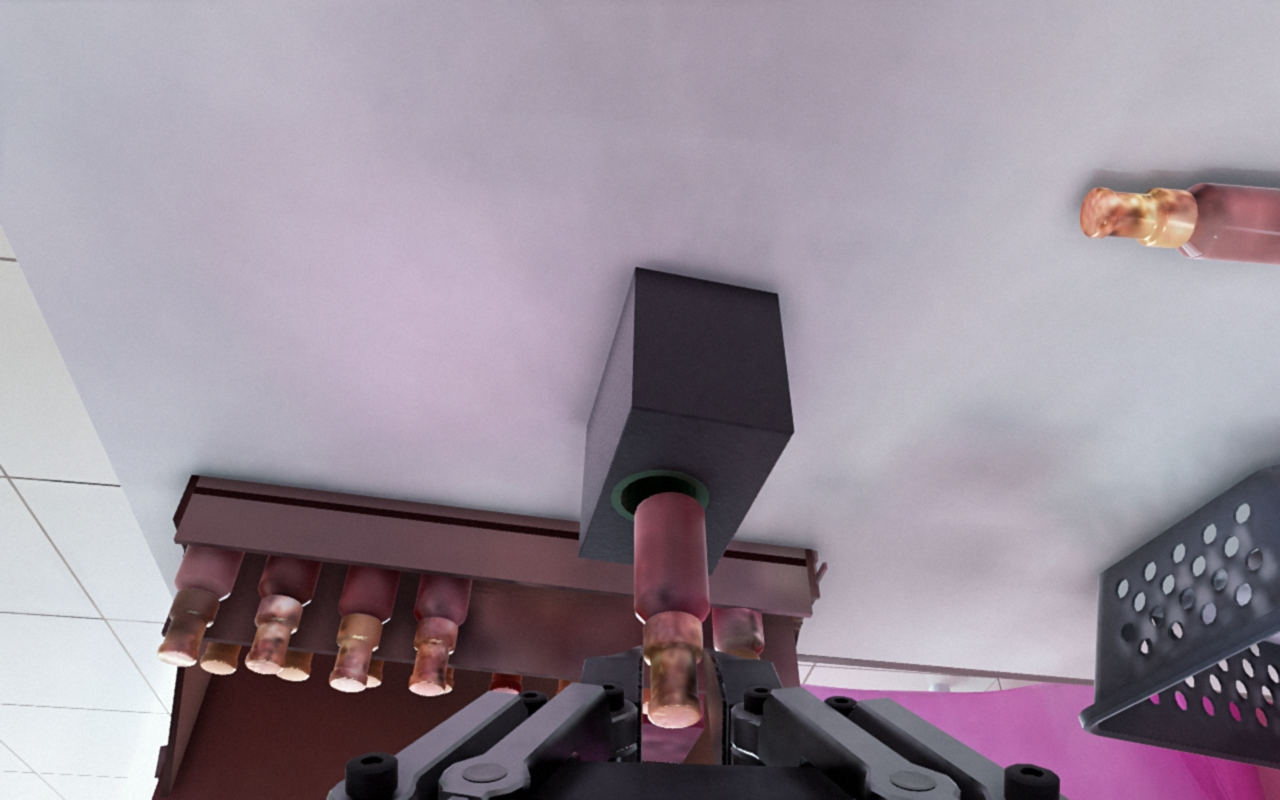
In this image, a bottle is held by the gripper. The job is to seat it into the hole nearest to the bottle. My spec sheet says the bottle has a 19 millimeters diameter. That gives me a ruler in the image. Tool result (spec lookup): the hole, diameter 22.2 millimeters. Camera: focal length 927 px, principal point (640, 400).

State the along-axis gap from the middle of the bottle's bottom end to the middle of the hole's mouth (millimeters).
6.2 mm
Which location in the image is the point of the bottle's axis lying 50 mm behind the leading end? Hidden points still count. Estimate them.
(675, 684)
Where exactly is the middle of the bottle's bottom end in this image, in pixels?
(669, 509)
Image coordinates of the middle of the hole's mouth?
(660, 499)
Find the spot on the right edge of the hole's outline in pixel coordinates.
(700, 499)
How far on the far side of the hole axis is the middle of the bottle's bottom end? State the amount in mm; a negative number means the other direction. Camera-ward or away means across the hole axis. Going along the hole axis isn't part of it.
-3.8
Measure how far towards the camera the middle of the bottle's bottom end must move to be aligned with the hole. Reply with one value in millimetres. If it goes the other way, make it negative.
-3.8
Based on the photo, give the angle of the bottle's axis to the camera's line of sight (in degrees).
55 degrees
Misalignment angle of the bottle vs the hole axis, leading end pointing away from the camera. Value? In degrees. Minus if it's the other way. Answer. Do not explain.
+1
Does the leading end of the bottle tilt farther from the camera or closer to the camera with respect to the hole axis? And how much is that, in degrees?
farther, 1 degree
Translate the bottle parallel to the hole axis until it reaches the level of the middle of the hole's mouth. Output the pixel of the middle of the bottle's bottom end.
(669, 491)
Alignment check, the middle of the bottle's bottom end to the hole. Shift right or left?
left
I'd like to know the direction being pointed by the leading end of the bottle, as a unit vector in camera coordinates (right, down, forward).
[-0.01, -0.74, 0.67]
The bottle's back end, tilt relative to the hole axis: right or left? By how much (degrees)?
right, 1 degree
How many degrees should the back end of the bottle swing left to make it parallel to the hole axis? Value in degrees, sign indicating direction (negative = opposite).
+1
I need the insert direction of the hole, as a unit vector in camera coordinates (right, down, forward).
[0.02, -0.76, 0.65]
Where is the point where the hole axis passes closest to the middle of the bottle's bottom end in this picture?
(660, 517)
